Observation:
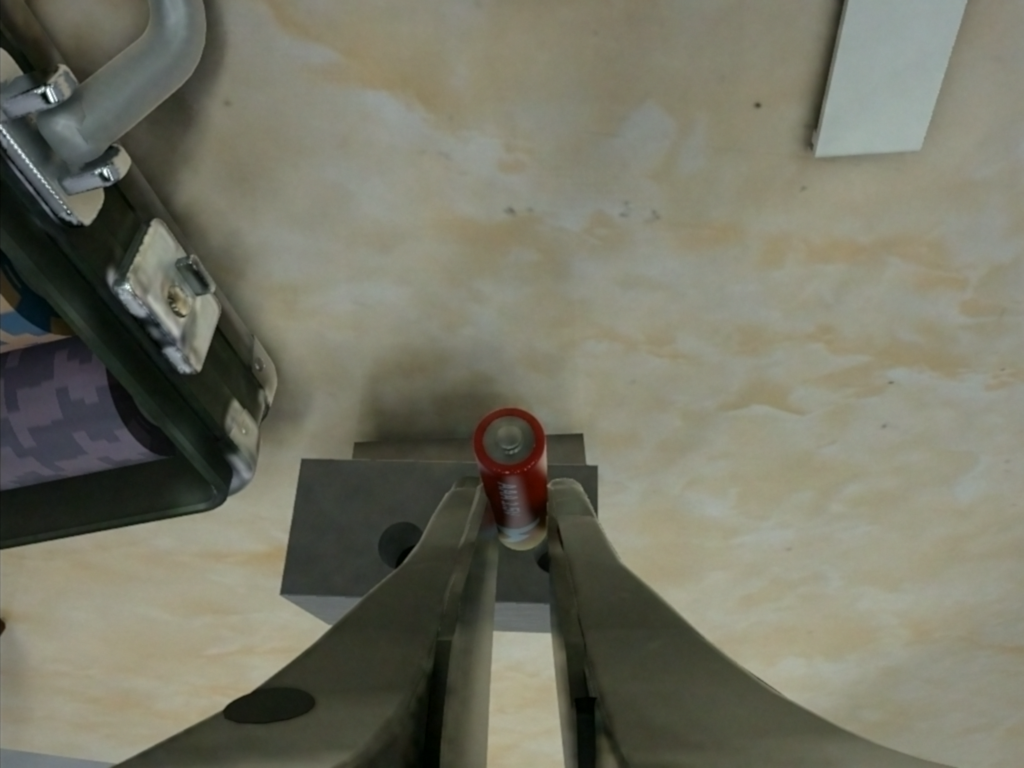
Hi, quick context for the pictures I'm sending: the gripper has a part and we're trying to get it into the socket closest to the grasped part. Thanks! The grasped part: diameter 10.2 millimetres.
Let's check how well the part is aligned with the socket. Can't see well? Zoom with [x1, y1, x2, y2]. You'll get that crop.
[440, 420, 680, 660]
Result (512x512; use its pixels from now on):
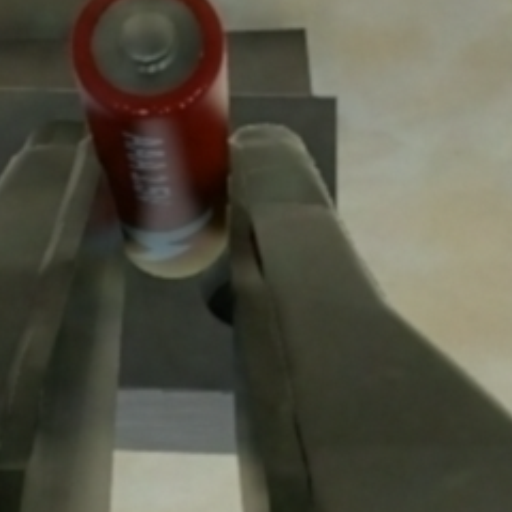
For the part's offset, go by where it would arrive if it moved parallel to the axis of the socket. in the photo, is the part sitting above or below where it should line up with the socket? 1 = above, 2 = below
2
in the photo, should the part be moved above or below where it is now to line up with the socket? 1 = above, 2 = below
1
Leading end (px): (173, 222)
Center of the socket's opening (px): (249, 277)
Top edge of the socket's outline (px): (248, 226)
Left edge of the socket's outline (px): (197, 278)
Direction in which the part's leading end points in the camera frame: [0.05, 0.43, 0.90]
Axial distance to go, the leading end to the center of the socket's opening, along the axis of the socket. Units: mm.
Unclear when looking along the axis: probably 22 to 42 mm. A look from the side would settle it.
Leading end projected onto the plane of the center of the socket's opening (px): (189, 319)
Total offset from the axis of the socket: 8.0 mm
